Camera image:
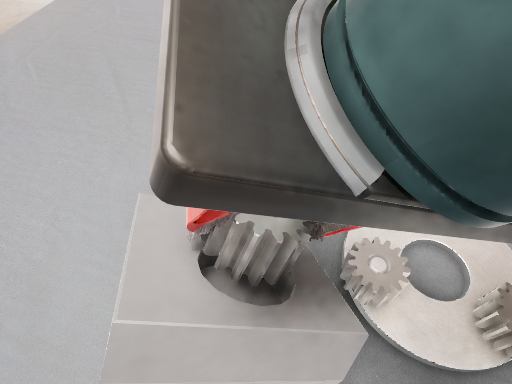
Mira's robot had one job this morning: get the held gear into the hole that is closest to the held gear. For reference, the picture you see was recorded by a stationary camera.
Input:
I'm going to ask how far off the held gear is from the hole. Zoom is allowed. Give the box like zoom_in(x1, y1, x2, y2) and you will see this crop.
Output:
zoom_in(80, 154, 310, 384)
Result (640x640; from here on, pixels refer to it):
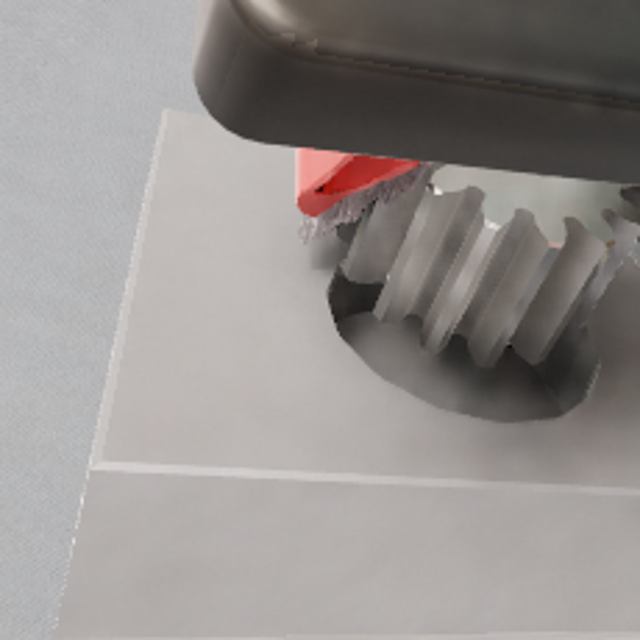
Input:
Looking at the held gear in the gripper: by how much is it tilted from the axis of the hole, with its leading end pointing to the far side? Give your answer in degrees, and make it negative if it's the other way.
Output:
12
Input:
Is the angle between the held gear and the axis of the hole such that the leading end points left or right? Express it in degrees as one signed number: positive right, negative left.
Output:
-5
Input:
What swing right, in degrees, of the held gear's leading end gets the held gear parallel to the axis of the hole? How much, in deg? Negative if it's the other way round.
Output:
5
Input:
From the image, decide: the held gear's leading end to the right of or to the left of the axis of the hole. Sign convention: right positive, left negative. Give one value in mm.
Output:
-4
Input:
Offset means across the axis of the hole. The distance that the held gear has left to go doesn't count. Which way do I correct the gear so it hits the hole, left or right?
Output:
right
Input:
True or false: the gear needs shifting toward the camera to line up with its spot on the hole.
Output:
True
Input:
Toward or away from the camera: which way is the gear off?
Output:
Away from the camera
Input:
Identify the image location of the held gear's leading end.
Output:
[464, 260]
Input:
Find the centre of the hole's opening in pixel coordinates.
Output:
[466, 319]
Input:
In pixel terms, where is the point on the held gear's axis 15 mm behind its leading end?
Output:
[497, 192]
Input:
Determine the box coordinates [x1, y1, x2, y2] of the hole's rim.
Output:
[326, 240, 599, 421]
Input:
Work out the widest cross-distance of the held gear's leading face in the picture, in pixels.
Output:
263 px
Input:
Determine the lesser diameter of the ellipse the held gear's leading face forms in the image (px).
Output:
175 px
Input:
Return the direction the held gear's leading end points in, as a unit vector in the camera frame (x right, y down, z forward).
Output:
[-0.36, 0.78, 0.52]
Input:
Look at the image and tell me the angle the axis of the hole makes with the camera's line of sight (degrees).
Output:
58°
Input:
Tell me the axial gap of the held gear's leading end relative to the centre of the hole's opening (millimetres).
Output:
9 mm
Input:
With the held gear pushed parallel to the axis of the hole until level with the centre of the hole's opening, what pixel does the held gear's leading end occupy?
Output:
[447, 307]
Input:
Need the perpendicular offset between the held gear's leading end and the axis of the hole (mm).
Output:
4 mm
